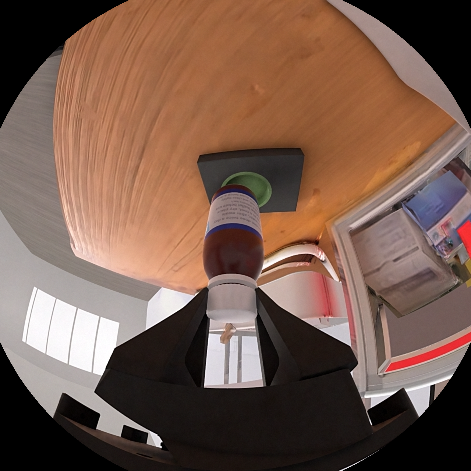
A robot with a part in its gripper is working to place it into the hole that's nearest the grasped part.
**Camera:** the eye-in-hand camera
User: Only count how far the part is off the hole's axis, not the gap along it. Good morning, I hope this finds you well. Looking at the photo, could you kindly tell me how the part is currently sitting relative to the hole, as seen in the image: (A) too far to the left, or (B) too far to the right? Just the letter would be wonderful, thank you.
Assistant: A
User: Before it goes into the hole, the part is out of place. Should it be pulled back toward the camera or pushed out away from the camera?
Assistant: Pushed out
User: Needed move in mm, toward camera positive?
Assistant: -4.0 mm
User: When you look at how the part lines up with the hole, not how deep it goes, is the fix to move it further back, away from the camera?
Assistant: Yes
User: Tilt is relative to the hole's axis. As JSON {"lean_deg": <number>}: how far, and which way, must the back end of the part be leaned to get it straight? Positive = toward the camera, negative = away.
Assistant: {"lean_deg": -8}
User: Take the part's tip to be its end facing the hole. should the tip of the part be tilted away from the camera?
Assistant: no
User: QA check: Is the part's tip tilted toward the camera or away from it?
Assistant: The tip is tilted 8° away from the camera.
